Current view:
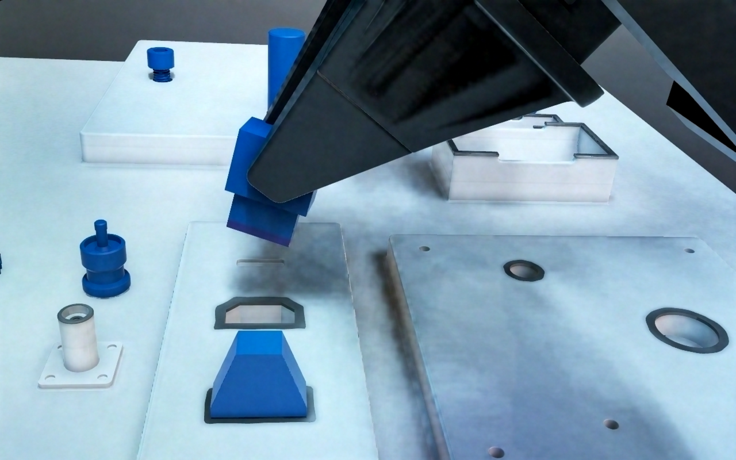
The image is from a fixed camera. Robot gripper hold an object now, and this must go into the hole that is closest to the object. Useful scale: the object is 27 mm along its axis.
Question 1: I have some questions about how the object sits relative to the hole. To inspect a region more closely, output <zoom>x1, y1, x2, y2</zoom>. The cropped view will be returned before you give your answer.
<zoom>150, 170, 370, 390</zoom>
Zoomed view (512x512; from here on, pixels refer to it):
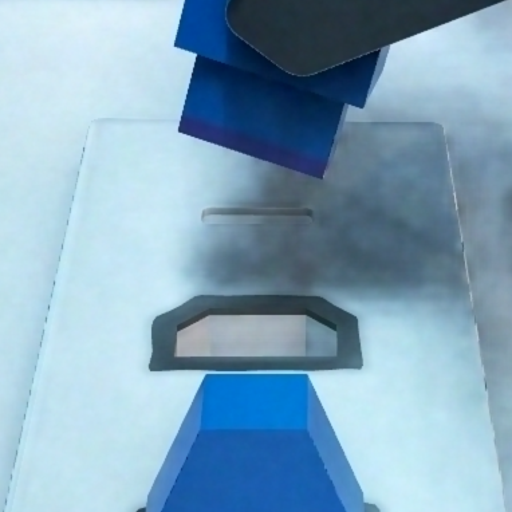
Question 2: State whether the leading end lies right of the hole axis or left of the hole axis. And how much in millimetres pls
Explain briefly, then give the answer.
Leading end at (258, 141), hole at (257, 331)
Gap along the axis ≈ 23.8 mm
Pushed straight in, it lands at (257, 321)
Its miss has a component of 0.4 px right
Scale that way ≈ 8.69 px/mm
Offset = 0.4 / 8.69 = 0.0 mm
Answer: 0.0 mm
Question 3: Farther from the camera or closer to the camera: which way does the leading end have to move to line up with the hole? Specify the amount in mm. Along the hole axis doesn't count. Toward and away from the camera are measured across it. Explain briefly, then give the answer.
Leading end at (258, 141), hole at (257, 331)
Gap along the axis ≈ 23.8 mm
Pushed straight in, it lands at (257, 321)
Its miss has a component of 10.0 px farther from the camera
Scale that way ≈ 4.8 px/mm
Offset = 10.0 / 4.8 = 2.1 mm
Answer: closer, 2.1 mm
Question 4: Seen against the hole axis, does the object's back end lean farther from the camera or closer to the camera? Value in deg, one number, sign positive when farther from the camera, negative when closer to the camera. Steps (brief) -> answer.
If it were straight, the object would be seen about 62° from end-on
It's seen about 63° from end-on
Its back end leans 63 - 62 = 1° farther from the camera, so its leading end points closer to the camera
Answer: 1
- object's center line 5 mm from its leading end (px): (269, 102)
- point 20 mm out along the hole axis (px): (258, 180)
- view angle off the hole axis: 56 degrees
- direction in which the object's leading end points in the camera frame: [-0.29, 0.86, 0.41]
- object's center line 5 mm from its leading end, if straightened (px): (258, 101)
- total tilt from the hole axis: 13 degrees
